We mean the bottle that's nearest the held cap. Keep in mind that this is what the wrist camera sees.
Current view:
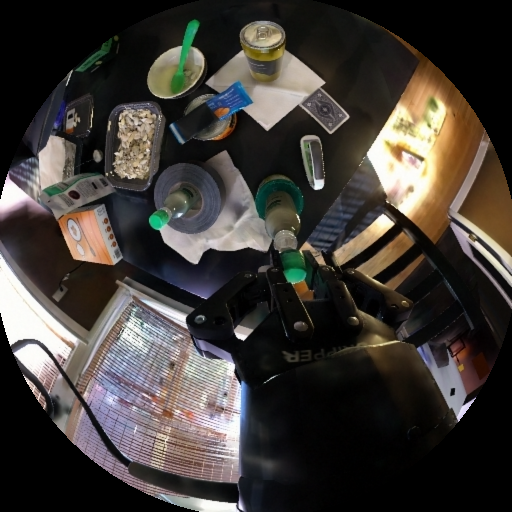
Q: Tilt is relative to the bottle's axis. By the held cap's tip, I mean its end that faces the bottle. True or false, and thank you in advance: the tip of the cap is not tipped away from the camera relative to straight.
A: True
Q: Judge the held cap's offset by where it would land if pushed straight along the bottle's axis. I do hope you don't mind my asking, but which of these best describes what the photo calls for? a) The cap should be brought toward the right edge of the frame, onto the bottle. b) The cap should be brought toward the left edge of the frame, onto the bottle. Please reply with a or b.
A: b
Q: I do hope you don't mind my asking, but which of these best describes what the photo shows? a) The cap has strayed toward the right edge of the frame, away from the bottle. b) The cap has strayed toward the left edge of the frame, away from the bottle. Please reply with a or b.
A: a
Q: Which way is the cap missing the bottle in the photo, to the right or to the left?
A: It's missing it to the right.
